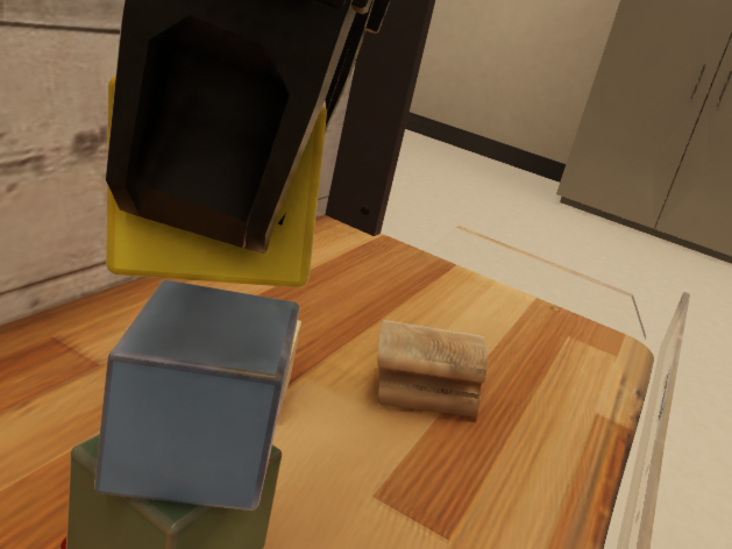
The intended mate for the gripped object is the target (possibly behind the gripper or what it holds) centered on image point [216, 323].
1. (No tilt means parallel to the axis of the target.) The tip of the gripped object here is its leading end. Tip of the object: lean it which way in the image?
Left
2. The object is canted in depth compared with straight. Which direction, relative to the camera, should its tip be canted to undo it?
Away from the camera
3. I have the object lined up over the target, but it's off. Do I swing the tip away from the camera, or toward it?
Away from the camera.
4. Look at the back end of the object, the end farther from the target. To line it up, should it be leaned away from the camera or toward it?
Toward it
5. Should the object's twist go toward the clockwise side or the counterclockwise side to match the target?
clockwise
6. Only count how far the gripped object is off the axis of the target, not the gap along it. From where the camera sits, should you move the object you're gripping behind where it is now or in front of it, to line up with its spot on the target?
Behind
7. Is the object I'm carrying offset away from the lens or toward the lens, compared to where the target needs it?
It's offset toward the lens.
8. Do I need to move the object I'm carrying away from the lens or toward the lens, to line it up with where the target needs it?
I need to move it away from the lens.
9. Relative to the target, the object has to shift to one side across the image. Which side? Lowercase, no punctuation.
right
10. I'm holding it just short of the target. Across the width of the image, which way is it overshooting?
To the left.
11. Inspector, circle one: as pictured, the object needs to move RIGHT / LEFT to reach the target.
Right
